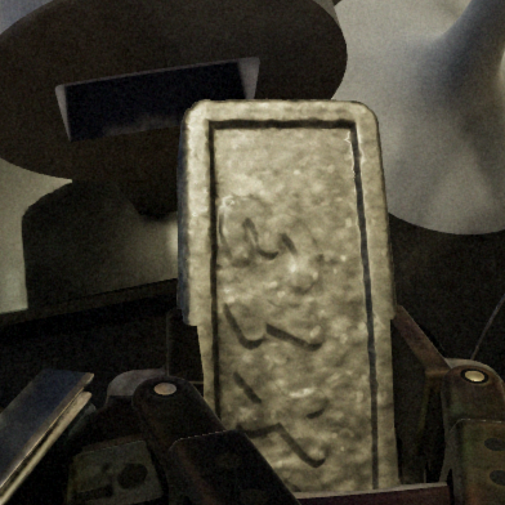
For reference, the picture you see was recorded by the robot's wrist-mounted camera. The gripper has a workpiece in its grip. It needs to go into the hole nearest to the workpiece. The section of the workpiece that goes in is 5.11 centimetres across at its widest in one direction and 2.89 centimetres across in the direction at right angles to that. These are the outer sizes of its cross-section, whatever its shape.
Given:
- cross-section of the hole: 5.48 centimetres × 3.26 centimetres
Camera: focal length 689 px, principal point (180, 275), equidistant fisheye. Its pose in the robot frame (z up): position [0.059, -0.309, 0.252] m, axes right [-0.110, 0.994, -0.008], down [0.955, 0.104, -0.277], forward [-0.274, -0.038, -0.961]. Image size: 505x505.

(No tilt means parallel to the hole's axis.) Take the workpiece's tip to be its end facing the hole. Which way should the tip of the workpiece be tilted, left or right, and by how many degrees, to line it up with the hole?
Left, 8.4 degrees
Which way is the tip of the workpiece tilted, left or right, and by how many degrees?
Right, 8.4 degrees
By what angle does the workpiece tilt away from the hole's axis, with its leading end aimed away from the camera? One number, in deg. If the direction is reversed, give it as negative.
-4.3
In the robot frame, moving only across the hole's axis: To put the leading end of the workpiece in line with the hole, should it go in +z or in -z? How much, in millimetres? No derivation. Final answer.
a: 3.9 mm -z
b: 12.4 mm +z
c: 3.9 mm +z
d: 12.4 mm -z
a
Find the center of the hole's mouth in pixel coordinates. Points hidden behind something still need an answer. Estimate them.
(158, 100)
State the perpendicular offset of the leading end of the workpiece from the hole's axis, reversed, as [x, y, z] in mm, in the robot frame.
[7.7, -28.3, -3.9]
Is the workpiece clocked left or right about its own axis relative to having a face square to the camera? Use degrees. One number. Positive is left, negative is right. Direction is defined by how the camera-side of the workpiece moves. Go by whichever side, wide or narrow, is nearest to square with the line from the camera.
-10.1
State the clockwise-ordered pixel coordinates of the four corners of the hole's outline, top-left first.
(50, 85), (261, 55), (251, 116), (70, 142)
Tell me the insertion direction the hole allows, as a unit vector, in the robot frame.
[-0.96, -0.26, 0.00]
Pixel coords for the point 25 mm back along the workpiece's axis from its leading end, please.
(278, 206)
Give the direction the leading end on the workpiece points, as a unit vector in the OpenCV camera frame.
[-0.02, -0.98, 0.18]
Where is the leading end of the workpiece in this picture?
(272, 117)
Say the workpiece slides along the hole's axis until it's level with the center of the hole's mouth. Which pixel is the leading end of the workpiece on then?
(263, 80)
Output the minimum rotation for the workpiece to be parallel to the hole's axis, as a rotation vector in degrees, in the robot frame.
[1, -5, 8]
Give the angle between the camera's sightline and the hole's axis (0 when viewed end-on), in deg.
59.4
